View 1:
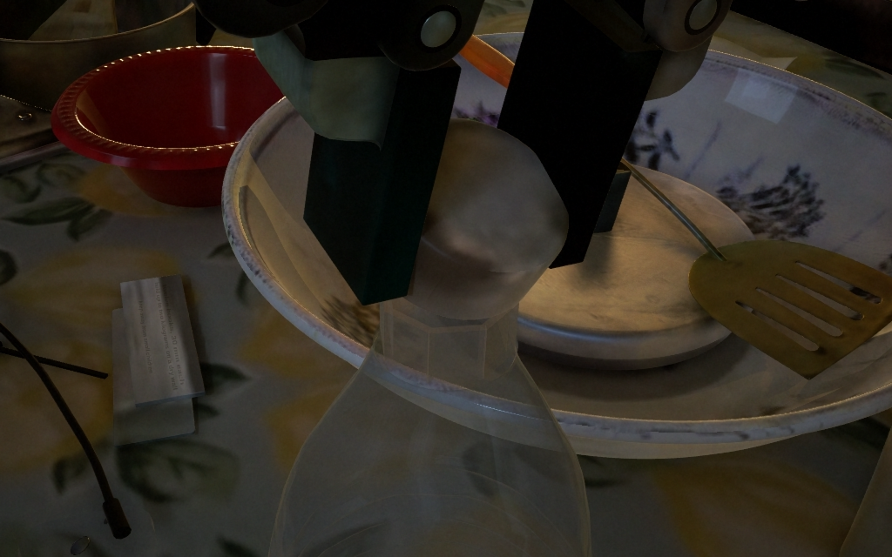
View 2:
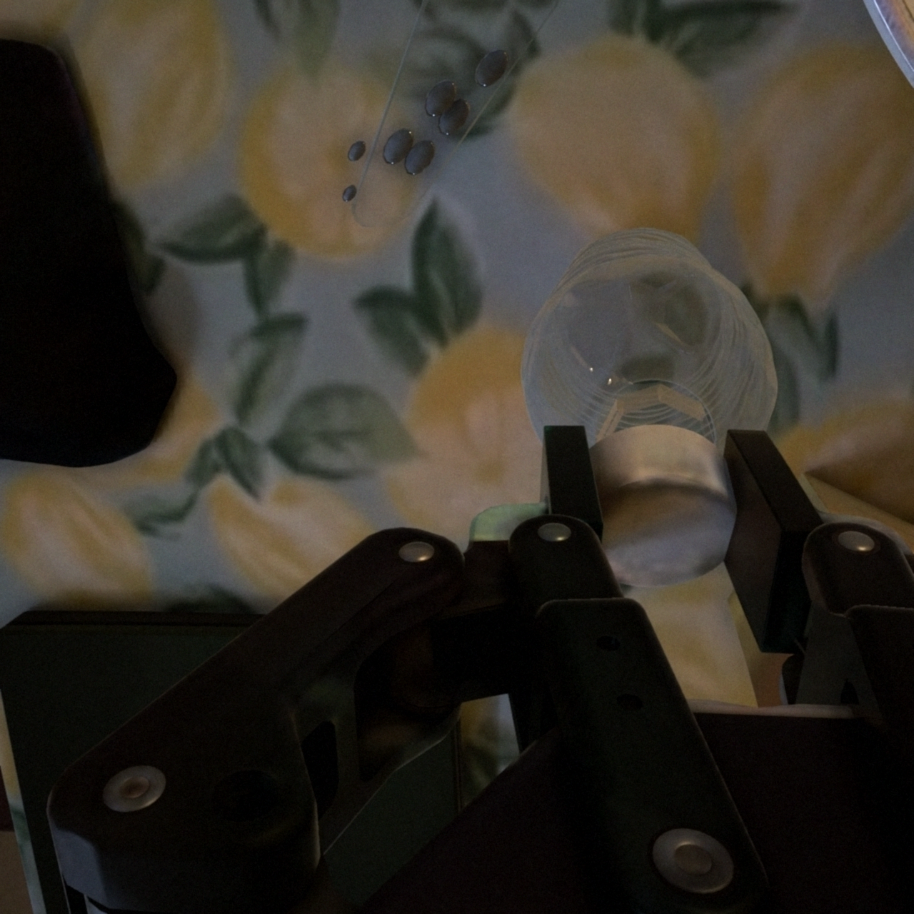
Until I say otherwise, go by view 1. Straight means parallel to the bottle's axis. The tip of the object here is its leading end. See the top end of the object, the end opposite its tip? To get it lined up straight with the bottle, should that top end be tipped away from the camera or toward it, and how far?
Away from the camera, 19 degrees.

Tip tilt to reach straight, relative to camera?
19° toward the camera.

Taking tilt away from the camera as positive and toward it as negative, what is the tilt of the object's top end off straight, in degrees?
-19°

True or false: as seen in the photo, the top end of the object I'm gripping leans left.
False

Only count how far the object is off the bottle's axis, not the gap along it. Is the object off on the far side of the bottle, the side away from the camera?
No

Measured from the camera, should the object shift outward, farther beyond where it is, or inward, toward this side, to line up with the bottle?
Outward

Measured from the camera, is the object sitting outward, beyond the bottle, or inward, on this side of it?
Inward
